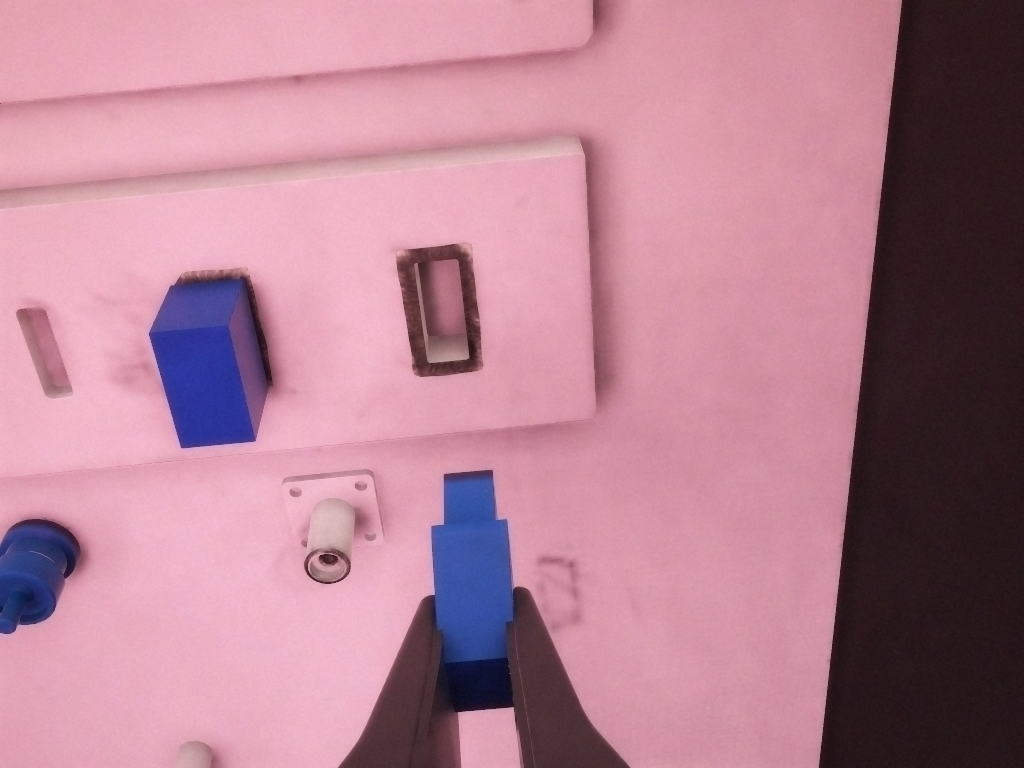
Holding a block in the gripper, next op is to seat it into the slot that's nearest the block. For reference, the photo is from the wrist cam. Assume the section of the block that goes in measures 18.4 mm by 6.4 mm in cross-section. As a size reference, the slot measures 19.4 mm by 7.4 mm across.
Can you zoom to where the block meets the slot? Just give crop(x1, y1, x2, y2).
crop(140, 140, 730, 730)
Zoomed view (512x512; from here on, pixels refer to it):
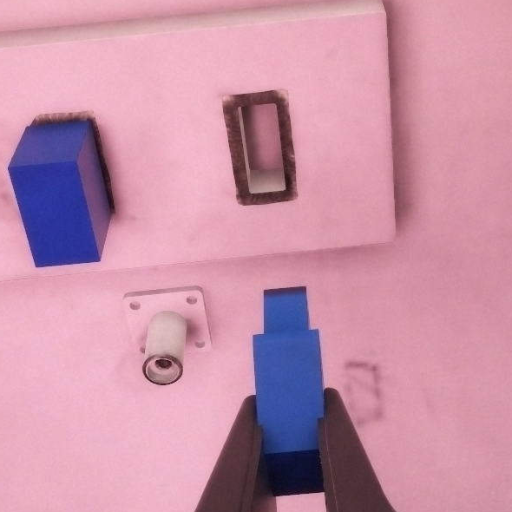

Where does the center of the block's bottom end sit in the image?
(290, 330)

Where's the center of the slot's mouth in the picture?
(262, 150)

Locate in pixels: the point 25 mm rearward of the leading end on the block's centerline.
(295, 464)

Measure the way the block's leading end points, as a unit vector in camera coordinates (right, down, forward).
[-0.06, -0.63, 0.78]

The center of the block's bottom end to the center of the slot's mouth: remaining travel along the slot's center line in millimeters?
43.9 mm

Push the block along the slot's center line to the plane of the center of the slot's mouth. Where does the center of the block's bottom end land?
(282, 189)

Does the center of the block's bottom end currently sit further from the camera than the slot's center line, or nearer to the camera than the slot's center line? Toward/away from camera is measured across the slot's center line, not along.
Further

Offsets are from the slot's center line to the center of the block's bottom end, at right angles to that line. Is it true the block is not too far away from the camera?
No

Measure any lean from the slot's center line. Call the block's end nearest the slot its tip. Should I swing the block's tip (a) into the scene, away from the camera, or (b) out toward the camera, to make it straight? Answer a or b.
a

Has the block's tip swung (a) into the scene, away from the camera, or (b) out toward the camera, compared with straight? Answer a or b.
b

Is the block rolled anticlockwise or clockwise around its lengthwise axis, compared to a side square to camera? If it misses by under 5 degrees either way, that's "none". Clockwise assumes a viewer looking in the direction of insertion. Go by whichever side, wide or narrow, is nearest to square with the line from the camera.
none

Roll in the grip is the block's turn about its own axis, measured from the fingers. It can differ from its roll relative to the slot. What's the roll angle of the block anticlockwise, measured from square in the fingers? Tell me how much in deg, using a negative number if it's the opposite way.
-1
